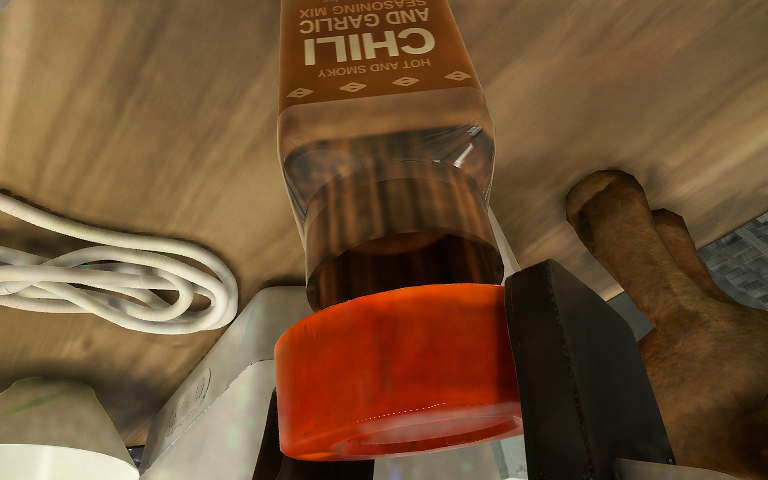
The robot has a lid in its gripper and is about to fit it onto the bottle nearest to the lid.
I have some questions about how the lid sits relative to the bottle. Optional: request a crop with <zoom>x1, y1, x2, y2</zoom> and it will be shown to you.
<zoom>240, 50, 670, 480</zoom>
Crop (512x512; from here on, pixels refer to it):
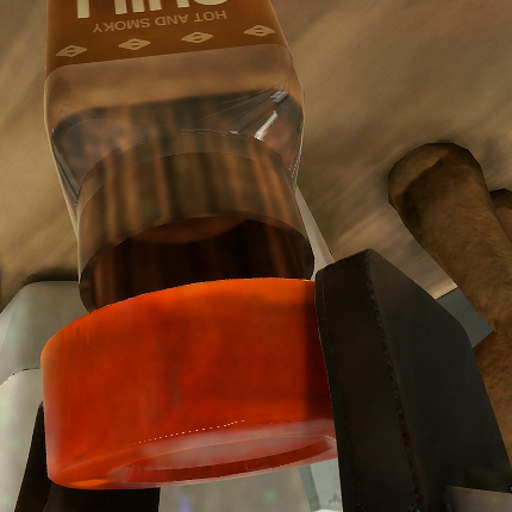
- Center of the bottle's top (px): (197, 284)
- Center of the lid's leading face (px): (205, 345)
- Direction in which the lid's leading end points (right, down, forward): [-0.12, -0.86, 0.49]
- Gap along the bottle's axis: 13.2 mm
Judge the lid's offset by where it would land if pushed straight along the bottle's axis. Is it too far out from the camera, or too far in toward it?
Too far in toward the camera, 5.1 mm.
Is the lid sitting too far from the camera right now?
No
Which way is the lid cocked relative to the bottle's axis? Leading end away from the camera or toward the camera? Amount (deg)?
Toward, 9 deg
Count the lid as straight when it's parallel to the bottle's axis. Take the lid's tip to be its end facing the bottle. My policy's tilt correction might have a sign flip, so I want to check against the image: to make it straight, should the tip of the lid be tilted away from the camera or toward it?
The tip should be tilted away from the camera.
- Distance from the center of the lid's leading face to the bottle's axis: 5.1 mm
